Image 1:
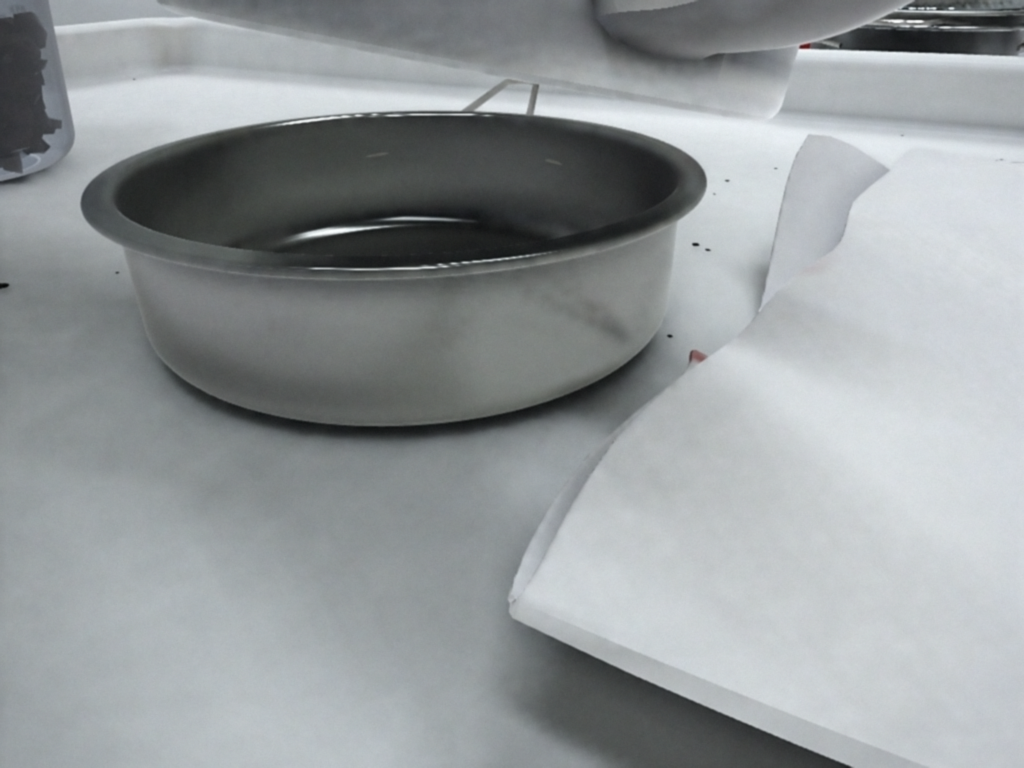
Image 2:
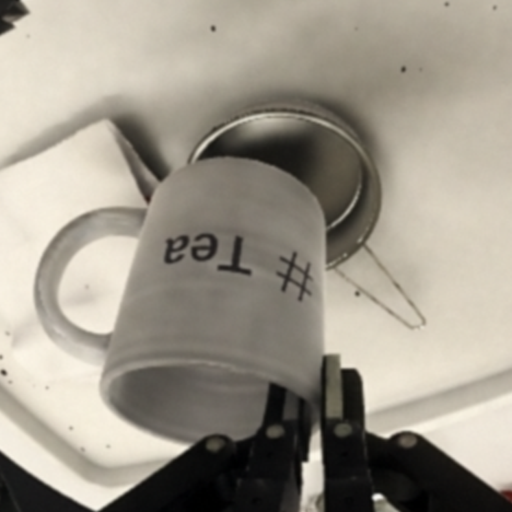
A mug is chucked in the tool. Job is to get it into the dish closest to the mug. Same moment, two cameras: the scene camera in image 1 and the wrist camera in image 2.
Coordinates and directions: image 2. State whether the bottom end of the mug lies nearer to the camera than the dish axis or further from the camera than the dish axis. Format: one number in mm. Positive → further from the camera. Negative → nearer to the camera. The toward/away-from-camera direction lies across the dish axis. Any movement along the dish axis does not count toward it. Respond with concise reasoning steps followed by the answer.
Image 2: leading end at (236, 223), dish at (280, 203)
Image 1: leading end at (477, 67), dish at (407, 160)
Let g be the gap along the axis, d the offset away from image 2's camera, and s the offset to the right in image 2
s ≈ -19.4 mm
In image 2 it looks 11.0 mm out along the axis: 0.54 g + 0.84 d + 0.06 s = 11.0
In image 1 it looks 12.1 mm out along the axis: 0.97 g + 0.08 d + 0.21 s = 12.1
Solving: g = 16.3 mm, d = 4.0 mm
Final answer: 4.0
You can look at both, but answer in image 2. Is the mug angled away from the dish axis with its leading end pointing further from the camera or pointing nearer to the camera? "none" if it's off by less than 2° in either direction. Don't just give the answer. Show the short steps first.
Leading end at (236, 223)
50 mm back along its center line: (223, 313)
If it were straight, that would be at (222, 296)
The difference has a component of 18.3 px further from the camera
At about 1.79 px/mm, that's 18.3 / 1.79 = 10.2 mm
Its back end leans asin(10.2 / 50) = 12° that way, so its leading end points nearer to the camera
Final answer: nearer
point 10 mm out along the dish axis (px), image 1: (402, 97)
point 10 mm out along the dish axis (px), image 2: (279, 214)
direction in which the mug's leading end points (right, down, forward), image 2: [0.01, -0.69, 0.72]
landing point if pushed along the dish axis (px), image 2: (240, 204)
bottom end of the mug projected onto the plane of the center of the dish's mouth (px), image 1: (480, 184)
